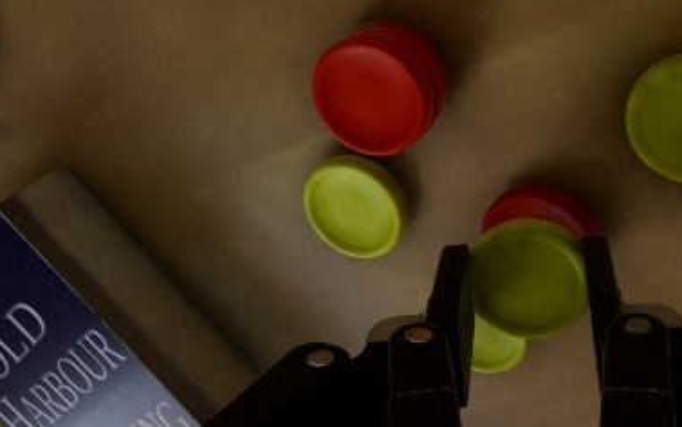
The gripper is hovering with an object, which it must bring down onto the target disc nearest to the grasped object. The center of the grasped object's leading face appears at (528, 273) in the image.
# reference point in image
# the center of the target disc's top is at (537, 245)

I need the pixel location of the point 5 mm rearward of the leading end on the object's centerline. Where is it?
(528, 284)
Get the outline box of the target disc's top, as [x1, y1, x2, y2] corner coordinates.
[479, 193, 597, 296]
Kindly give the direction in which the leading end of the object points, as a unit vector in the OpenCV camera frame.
[0.08, -0.32, 0.94]
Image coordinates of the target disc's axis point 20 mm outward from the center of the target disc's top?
(516, 289)
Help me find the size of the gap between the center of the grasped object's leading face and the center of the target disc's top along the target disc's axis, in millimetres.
12.2
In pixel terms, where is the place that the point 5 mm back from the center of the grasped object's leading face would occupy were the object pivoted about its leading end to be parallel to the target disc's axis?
(523, 284)
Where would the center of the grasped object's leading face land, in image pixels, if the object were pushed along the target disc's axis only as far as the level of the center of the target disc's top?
(540, 247)
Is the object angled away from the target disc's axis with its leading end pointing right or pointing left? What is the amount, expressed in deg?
13.3 deg left
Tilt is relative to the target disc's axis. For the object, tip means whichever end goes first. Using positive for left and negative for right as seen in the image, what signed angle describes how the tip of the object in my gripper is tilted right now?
13.3°
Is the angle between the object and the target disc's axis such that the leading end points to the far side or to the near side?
far side
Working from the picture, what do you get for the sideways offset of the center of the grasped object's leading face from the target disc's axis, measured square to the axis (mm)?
1.0
